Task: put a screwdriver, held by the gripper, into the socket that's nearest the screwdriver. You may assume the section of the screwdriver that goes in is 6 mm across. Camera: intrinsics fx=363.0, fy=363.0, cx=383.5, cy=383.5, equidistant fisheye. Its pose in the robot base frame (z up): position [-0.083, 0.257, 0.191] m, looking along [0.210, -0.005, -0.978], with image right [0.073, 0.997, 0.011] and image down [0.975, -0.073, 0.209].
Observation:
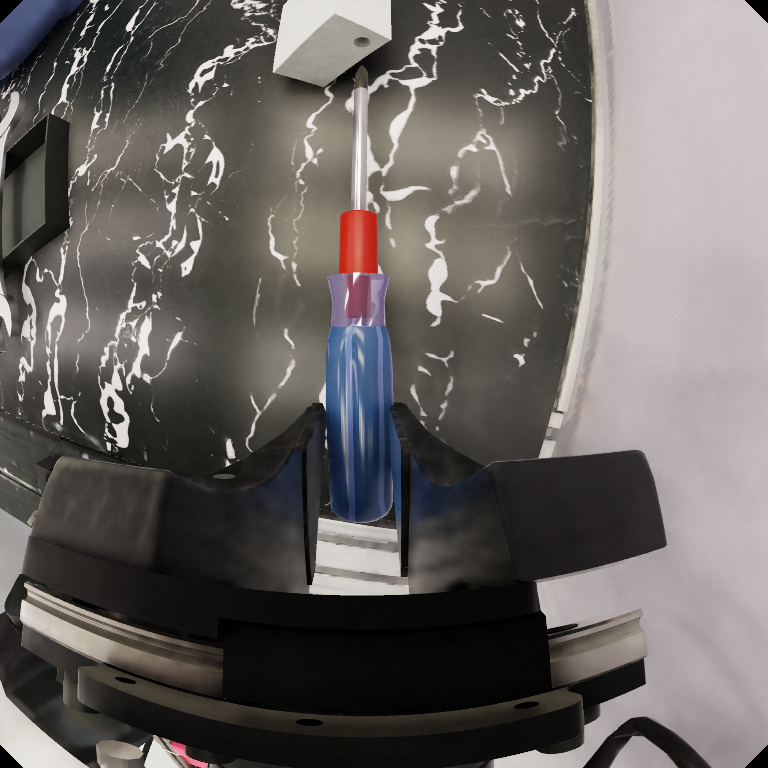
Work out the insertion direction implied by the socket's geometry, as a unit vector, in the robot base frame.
[-1.00, 0.07, 0.00]
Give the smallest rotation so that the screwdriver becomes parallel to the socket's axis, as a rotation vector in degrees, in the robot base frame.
[0, 3, 0]
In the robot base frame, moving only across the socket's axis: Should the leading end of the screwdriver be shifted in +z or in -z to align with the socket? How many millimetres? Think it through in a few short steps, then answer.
Move right ≈ -0.1 mm, along [0.07, 1.00, -0.05]
Move away from the camera ≈ 2.6 mm, along [0.00, -0.05, -1.00]
z: -0.1 × -0.05 + 2.6 × -1.0 = -2.6 mm
Final answer: -z, 2.6 mm
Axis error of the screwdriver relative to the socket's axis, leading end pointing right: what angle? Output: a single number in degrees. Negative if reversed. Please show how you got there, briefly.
Leading end at [361, 66]
50 mm back along its center line: [359, 154]
If it were straight, that would be at [360, 156]
The difference has a component of 0.8 px left
At about 2.44 px/mm, that's 0.8 / 2.44 = 0.3 mm
Its rear end leans asin(0.3 / 50) = 0° that way
Final answer: 0
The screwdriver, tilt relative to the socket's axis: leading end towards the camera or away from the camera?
Away
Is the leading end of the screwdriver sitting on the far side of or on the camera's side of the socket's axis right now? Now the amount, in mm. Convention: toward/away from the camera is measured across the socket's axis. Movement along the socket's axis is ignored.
Camera's side, 2.6 mm
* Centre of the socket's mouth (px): [362, 42]
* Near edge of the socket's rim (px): [362, 37]
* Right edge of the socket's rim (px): [371, 42]
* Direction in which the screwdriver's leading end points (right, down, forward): [0.00, -0.99, -0.16]
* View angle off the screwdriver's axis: 49°
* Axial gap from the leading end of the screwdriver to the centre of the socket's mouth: 18.7 mm
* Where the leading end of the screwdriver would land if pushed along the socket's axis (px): [362, 39]
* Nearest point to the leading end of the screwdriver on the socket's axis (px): [361, 69]
